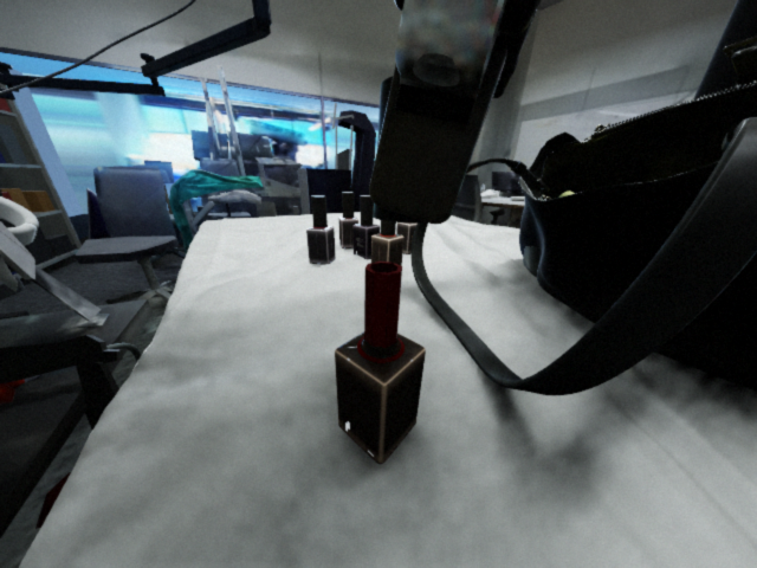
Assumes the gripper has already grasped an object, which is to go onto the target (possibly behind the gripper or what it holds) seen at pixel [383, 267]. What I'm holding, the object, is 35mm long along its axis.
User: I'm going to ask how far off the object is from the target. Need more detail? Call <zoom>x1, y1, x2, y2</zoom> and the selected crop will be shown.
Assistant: <zoom>320, 200, 440, 320</zoom>
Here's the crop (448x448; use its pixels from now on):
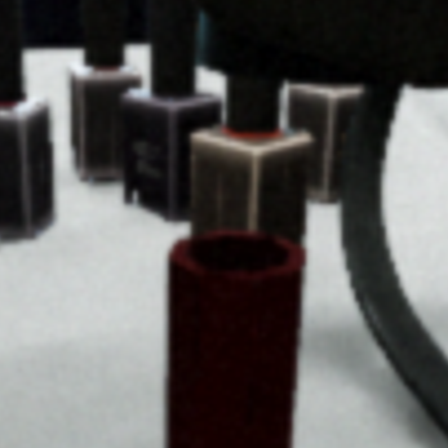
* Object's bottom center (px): x=295, y=72
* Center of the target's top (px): x=237, y=252
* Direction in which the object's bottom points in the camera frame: [-0.07, 0.93, 0.36]
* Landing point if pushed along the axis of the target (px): x=284, y=240

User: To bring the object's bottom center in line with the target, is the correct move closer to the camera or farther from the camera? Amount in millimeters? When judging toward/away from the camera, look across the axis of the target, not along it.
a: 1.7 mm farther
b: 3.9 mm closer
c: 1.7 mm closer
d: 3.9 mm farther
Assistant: b

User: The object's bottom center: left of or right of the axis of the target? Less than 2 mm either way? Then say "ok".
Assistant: Right

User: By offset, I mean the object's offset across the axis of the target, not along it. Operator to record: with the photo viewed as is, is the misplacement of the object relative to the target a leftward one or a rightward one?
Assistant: Rightward

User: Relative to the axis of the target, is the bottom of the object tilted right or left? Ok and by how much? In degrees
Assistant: 2° left

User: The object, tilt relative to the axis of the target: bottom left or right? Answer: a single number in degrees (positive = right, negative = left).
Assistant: -2

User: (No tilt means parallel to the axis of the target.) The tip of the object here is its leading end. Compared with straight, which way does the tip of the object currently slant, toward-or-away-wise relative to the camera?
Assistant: Toward the camera
